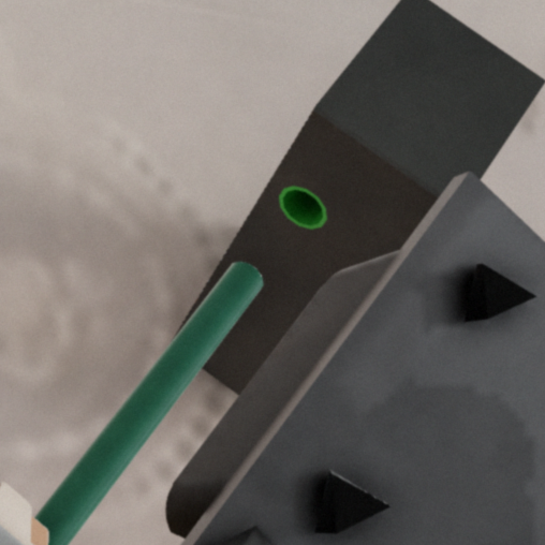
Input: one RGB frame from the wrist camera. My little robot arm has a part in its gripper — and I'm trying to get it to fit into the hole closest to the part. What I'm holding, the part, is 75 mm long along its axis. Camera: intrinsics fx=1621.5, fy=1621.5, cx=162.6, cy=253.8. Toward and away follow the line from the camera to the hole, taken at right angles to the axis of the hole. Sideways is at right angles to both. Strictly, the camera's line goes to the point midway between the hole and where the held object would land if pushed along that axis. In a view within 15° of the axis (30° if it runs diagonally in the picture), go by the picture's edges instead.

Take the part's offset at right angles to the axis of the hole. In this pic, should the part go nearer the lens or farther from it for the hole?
Farther

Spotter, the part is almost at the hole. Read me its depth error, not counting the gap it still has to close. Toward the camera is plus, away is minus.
+2 mm

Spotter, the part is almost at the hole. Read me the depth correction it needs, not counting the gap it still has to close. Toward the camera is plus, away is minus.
-2 mm
